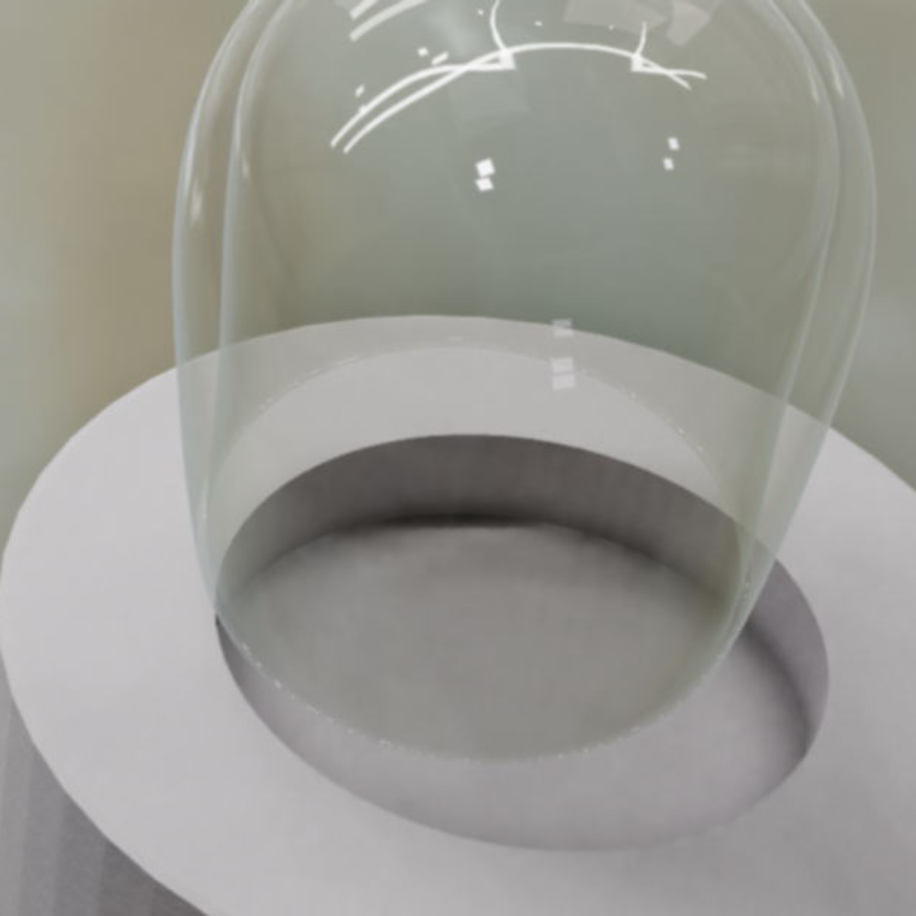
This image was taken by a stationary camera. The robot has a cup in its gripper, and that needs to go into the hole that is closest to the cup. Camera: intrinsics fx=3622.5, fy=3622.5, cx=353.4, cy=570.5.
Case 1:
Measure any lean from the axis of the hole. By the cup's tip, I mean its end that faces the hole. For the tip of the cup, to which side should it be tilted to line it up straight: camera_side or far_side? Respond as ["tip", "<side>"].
["tip", "camera_side"]
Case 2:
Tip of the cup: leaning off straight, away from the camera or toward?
Away
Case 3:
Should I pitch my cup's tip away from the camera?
No.
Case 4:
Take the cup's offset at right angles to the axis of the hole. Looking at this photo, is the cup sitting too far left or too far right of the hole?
It's sitting too far left.
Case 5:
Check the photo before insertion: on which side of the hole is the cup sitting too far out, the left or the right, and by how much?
The left, 8.6 mm
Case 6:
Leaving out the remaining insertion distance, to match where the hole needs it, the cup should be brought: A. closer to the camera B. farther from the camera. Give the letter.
A
